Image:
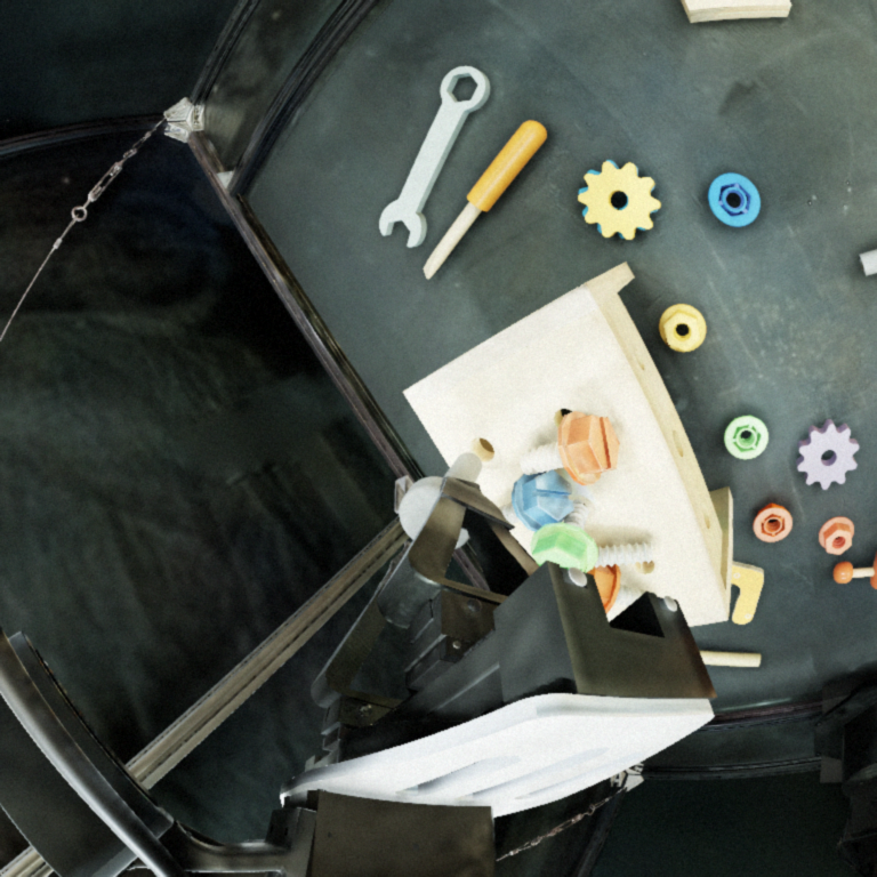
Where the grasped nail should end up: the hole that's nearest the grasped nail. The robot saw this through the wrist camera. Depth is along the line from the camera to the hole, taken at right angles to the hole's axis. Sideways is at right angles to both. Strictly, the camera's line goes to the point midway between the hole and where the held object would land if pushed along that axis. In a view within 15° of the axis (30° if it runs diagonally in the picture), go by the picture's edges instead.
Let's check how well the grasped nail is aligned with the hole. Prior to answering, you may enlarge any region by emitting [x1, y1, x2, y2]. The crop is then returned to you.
[410, 410, 530, 530]
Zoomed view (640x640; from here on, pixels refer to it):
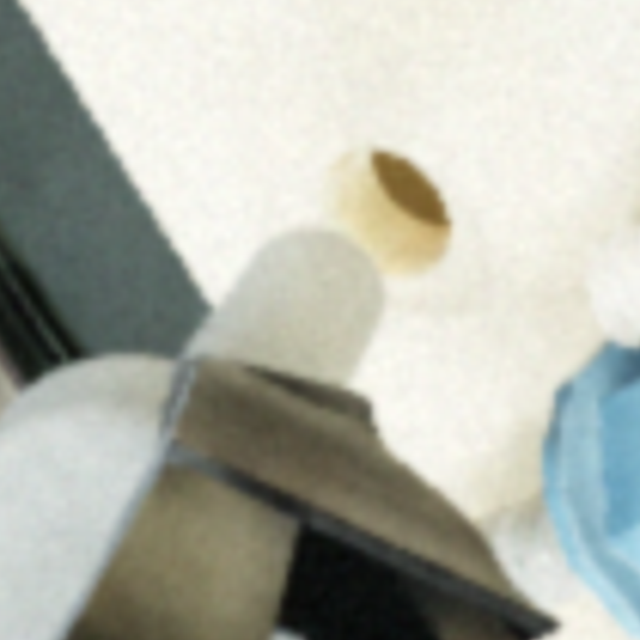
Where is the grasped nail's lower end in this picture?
(317, 290)
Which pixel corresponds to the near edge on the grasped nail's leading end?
(360, 243)
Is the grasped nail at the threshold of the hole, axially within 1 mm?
No
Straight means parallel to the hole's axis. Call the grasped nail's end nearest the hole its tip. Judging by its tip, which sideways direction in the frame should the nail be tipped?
Right
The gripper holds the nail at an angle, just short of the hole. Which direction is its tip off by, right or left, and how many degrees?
Left, 6.4 degrees
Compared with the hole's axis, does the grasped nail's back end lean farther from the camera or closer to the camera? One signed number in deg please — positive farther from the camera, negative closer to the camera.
-12.6
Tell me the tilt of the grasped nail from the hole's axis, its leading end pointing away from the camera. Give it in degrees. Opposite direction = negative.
12.6
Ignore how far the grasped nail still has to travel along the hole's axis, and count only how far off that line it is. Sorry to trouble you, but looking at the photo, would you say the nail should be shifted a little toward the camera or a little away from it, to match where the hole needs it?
away
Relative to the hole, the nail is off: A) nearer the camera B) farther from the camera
A
